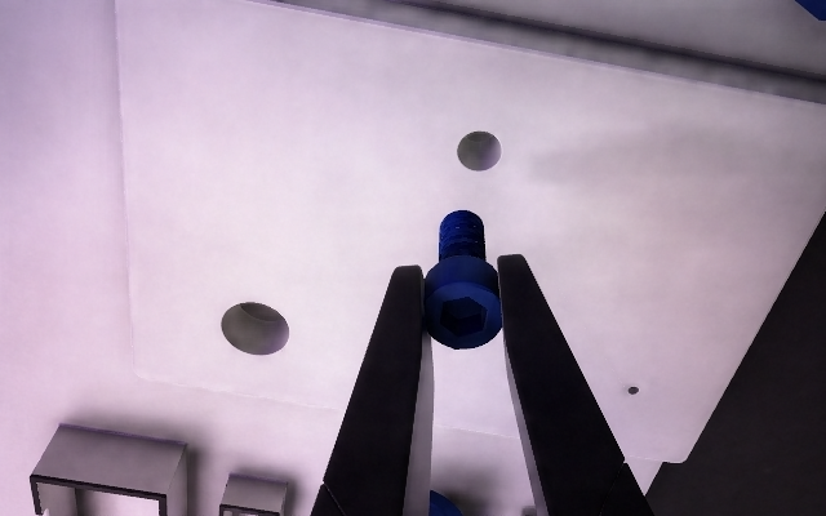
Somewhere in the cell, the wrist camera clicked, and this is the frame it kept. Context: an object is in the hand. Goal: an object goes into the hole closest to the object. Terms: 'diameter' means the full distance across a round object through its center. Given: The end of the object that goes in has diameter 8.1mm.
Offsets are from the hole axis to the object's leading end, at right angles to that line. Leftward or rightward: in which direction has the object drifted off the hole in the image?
Leftward

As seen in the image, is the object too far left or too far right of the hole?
Too far left

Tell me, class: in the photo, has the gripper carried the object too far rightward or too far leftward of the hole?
It has carried it too far leftward.

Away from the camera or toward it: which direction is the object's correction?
Toward the camera.

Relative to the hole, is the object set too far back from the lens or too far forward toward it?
Too far back from the lens, 2.5 mm.

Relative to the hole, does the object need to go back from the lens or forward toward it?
Forward toward the lens, 2.5 mm.

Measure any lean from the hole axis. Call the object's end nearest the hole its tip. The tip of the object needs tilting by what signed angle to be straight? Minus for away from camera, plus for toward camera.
+4°

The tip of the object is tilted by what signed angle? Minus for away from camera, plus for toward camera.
-4°

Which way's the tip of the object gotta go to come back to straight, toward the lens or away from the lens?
Toward
